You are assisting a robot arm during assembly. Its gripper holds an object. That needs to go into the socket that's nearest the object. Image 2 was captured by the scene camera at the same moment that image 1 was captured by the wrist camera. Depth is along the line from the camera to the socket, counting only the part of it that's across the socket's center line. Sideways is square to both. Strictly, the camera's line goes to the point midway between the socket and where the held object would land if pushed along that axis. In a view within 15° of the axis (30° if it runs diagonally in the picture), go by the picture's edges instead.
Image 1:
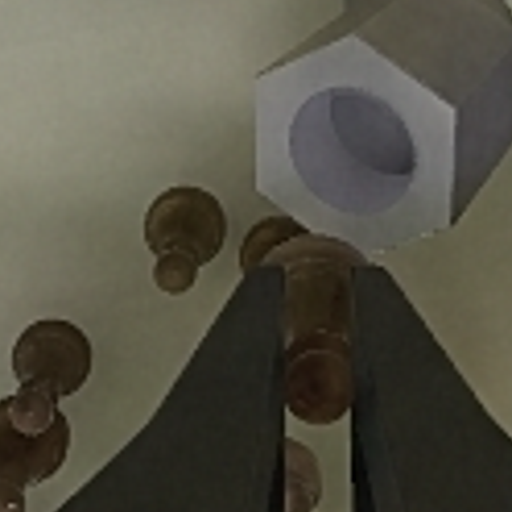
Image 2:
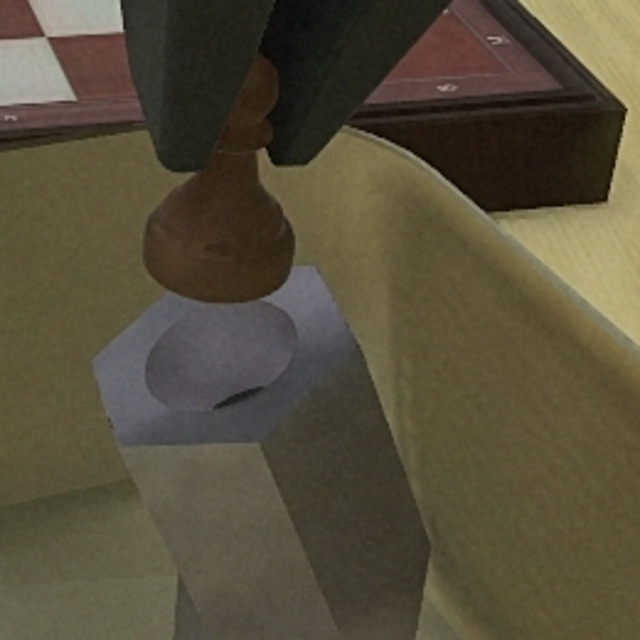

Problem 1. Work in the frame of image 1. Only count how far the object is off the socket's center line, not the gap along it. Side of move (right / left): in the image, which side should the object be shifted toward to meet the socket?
Left
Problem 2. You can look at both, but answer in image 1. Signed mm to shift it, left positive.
7.4 mm
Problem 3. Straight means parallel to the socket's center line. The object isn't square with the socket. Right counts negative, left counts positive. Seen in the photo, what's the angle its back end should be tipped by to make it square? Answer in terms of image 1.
18.6°
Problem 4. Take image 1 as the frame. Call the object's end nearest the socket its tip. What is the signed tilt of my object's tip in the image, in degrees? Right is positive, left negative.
-18.6°
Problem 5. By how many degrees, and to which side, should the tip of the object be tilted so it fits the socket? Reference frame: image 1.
18.6° to the right
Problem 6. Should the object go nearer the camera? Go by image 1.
Yes
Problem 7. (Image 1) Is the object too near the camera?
No
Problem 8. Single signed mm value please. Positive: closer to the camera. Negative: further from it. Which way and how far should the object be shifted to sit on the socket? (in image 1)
5.1
